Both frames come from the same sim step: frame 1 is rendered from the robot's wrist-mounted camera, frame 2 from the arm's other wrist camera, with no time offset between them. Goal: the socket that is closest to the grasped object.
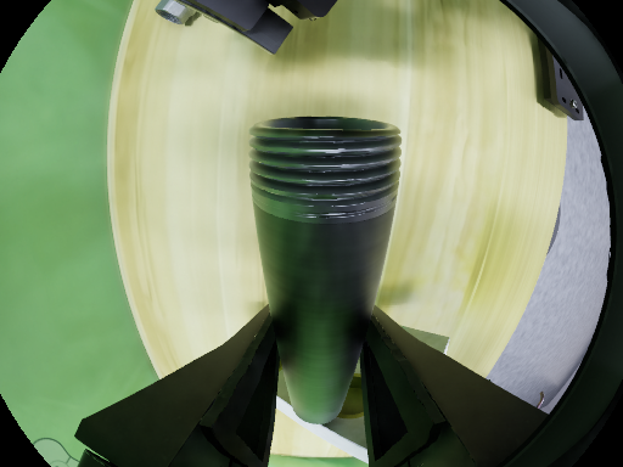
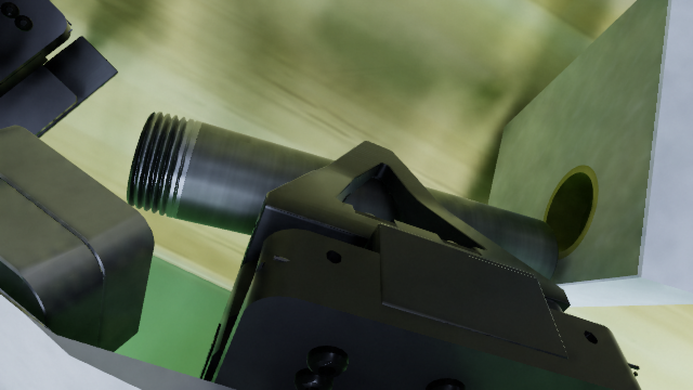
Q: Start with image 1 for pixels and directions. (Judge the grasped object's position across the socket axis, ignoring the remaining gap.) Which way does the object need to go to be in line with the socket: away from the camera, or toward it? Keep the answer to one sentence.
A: It needs to go away from the camera.

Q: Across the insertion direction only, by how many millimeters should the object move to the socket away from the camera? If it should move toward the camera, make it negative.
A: +5 mm

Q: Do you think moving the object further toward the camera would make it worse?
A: Yes

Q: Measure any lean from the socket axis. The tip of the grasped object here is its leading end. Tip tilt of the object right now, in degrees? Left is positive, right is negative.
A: +7°

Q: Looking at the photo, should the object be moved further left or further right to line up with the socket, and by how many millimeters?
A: Further right, 22 mm

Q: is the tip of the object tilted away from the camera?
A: yes

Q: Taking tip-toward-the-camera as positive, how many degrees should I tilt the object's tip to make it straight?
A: 16 degrees
